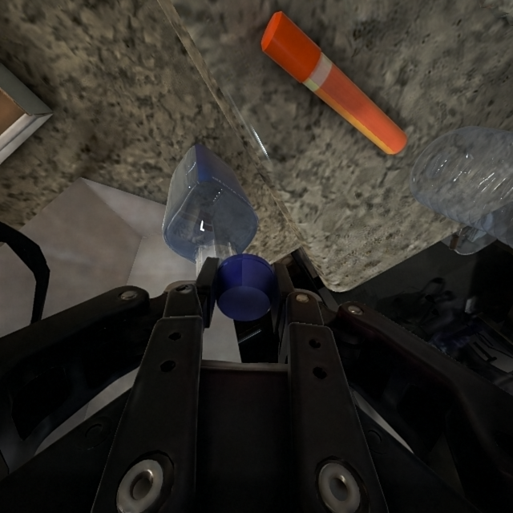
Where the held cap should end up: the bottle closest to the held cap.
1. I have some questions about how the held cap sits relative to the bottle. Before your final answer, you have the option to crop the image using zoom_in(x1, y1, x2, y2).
zoom_in(170, 190, 310, 330)
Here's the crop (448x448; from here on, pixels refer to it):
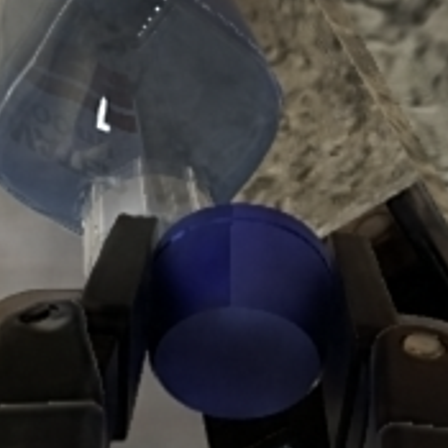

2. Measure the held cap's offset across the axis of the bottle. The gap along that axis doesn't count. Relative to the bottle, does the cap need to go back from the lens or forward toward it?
Back from the lens, 3 mm.

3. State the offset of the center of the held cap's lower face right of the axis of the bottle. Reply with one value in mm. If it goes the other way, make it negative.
15

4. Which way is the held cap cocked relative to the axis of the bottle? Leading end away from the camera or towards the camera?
Away

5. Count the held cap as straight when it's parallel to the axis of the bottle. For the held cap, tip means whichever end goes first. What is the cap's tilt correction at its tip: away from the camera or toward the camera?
The tip needs 3° toward the camera.

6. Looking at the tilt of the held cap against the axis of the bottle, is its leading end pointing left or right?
Right

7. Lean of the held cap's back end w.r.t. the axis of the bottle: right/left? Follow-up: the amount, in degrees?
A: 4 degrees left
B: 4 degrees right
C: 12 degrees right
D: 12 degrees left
D
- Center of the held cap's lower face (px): (241, 272)
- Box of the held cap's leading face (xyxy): [150, 199, 330, 334]
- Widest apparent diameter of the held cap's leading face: 180 px
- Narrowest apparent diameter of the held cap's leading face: 135 px
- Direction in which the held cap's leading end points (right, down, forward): [-0.01, -0.60, 0.80]
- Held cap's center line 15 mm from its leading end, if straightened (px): (258, 335)
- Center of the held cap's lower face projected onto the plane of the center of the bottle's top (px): (232, 239)
